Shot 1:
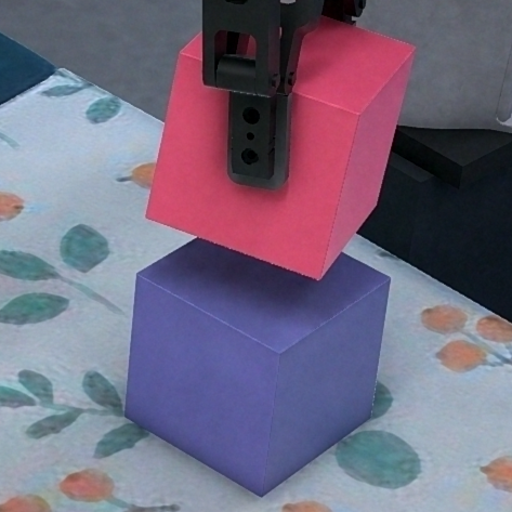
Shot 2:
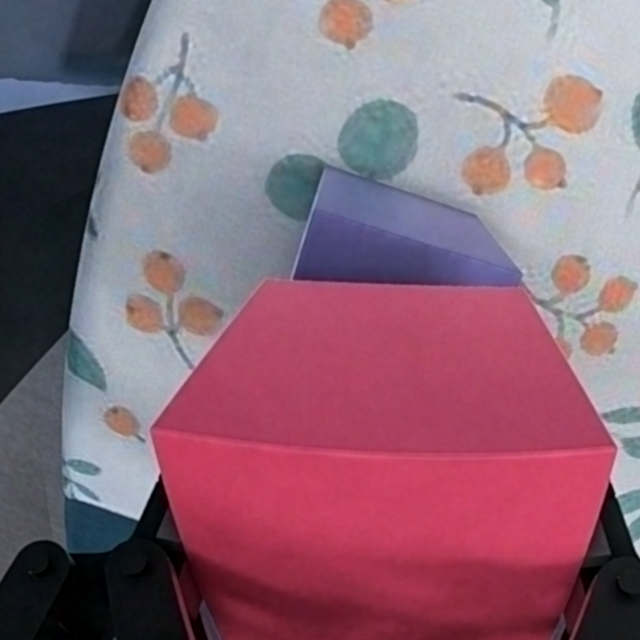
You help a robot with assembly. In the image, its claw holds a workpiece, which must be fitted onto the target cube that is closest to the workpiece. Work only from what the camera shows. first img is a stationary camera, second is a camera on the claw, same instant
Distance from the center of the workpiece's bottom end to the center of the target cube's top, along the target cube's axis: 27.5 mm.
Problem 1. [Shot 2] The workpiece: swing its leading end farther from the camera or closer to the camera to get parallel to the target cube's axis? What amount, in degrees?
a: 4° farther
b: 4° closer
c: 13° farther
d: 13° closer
b
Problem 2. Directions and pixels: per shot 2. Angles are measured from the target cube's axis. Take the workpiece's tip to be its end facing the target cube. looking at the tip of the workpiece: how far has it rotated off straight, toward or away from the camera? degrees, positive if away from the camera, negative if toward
+4°
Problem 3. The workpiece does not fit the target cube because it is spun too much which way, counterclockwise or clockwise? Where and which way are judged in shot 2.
counterclockwise
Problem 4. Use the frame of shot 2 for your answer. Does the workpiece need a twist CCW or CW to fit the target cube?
It needs an 18° twist CW.
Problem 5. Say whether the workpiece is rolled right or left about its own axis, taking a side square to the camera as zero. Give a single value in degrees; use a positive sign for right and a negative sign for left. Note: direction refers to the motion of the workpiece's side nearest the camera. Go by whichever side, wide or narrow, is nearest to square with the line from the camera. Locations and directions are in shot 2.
-2
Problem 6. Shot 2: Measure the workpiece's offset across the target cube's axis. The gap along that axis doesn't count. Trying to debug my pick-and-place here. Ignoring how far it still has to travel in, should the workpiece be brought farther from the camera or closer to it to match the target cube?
Closer
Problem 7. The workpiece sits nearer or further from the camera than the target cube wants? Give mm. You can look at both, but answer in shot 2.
Further, 3.8 mm.
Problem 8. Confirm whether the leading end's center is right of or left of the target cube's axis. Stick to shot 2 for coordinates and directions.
Left
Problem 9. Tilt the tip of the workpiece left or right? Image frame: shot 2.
Left
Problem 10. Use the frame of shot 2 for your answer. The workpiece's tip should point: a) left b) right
a
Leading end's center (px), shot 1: (263, 212)
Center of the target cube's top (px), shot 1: (264, 274)
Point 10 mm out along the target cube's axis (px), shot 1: (267, 253)
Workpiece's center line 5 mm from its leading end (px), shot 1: (265, 200)
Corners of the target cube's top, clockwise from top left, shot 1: (134, 272), (250, 202), (393, 277), (280, 353)
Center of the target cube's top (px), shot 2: (387, 339)
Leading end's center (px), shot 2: (391, 397)
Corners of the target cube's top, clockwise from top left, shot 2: (313, 207), (525, 273), (446, 438), (258, 393)
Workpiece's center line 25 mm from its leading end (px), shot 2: (388, 450)
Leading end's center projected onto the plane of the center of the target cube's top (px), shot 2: (385, 349)
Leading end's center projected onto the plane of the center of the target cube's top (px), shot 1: (255, 271)
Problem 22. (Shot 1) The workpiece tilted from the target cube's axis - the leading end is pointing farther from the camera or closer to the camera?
Closer
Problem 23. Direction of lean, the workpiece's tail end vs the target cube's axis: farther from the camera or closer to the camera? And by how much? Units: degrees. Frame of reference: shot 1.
5° farther
